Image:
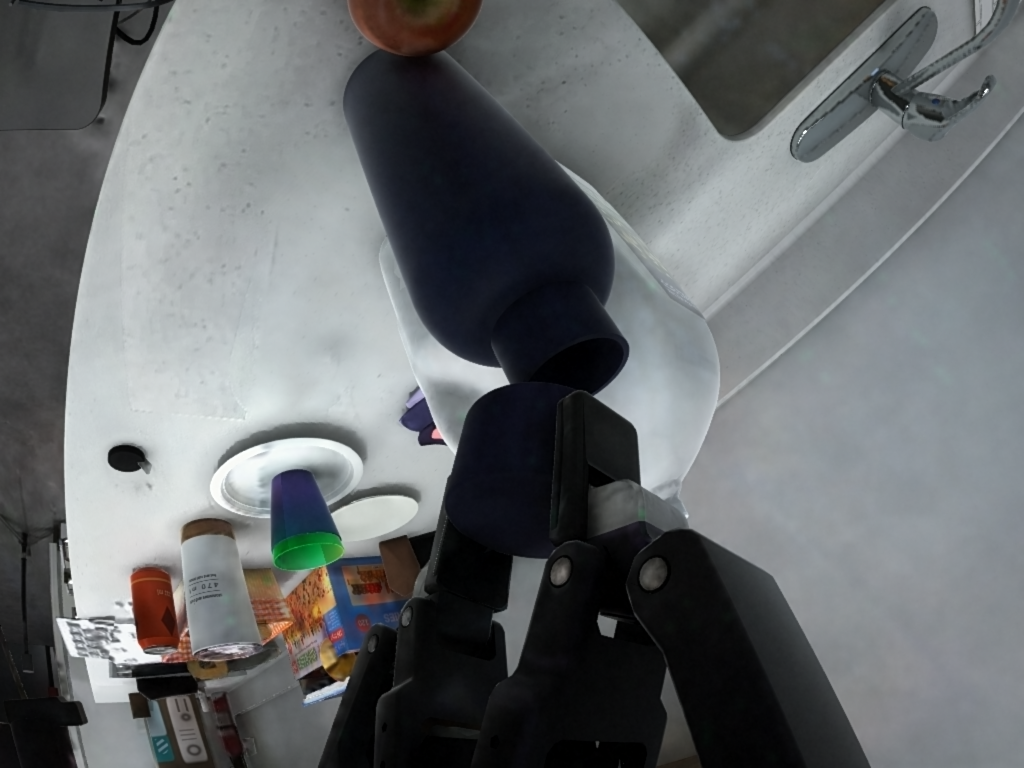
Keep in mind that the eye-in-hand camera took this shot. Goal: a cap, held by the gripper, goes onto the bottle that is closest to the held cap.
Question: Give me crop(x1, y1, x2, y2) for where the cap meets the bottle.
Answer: crop(320, 180, 750, 610)
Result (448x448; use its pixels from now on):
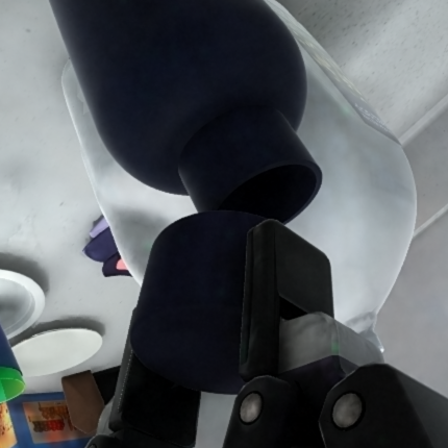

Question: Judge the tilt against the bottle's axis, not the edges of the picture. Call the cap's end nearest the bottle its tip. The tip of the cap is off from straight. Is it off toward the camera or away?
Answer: away

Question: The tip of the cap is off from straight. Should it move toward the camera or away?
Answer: toward

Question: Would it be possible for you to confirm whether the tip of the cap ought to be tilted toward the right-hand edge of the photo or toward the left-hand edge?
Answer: It ought to be tilted toward the left-hand edge.

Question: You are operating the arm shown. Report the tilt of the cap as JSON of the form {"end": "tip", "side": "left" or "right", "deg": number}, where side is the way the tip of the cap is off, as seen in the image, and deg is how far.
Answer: {"end": "tip", "side": "right", "deg": 23.9}
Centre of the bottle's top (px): (266, 204)
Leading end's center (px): (230, 266)
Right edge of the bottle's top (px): (322, 173)
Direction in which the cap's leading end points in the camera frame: [0.13, -0.70, 0.70]
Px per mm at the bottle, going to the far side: 1.7
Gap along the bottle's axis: 13.3 mm
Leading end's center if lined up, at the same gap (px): (287, 242)
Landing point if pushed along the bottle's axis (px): (210, 226)
